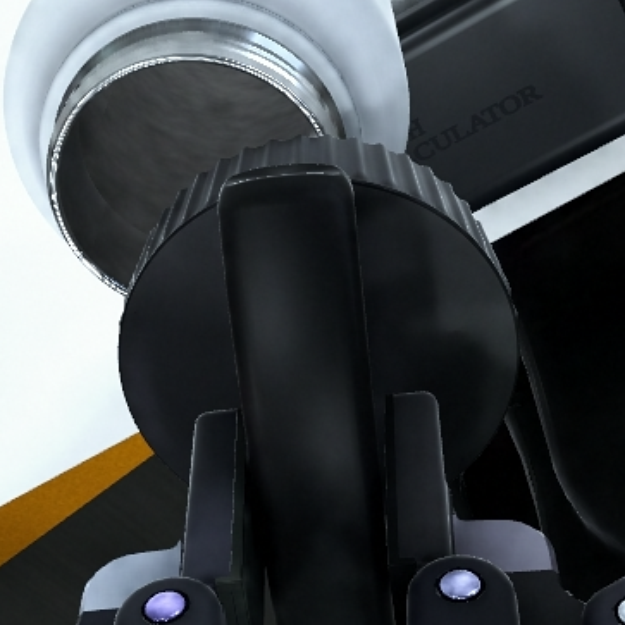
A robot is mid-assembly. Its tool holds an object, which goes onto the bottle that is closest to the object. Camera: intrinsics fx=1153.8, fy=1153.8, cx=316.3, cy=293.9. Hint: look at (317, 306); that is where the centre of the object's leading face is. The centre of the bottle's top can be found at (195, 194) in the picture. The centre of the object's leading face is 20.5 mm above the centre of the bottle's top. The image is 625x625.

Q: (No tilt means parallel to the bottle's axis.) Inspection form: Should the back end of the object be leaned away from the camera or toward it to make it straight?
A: The back end should be leaned 4.3° away from the camera.
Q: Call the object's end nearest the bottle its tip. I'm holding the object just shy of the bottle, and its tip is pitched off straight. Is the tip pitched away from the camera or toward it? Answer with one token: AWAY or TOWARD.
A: AWAY
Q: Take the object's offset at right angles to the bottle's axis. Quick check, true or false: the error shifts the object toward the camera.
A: False
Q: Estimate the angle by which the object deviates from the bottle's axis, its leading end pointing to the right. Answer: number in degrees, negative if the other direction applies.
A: 0.5
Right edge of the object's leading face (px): (497, 317)
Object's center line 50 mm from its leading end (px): (321, 462)
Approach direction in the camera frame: [-0.02, -0.52, 0.85]
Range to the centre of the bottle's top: 22.8 cm
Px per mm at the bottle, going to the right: 5.1
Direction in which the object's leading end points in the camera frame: [-0.01, -0.46, 0.89]
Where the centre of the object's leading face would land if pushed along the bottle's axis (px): (315, 252)
